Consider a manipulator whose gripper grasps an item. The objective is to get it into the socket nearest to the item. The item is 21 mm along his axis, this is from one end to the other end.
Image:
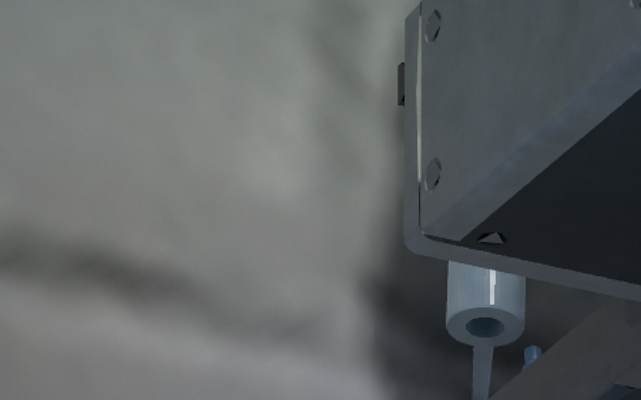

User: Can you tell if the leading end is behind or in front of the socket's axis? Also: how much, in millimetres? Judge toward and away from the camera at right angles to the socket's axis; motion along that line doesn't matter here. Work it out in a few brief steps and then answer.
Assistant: Leading end at (532, 345), socket at (485, 327)
Gap along the axis ≈ 2.4 mm
Pushed straight in, it lands at (532, 335)
Its miss has a component of 6.2 px away from the viewer
Scale that way ≈ 2.65 px/mm
Offset = 6.2 / 2.65 = 2.3 mm
Answer: behind, 2.3 mm

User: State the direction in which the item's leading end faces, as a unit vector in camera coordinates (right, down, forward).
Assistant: [-0.03, -0.74, 0.67]

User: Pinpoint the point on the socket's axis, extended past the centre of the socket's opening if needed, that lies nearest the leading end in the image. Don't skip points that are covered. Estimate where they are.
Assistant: (484, 337)
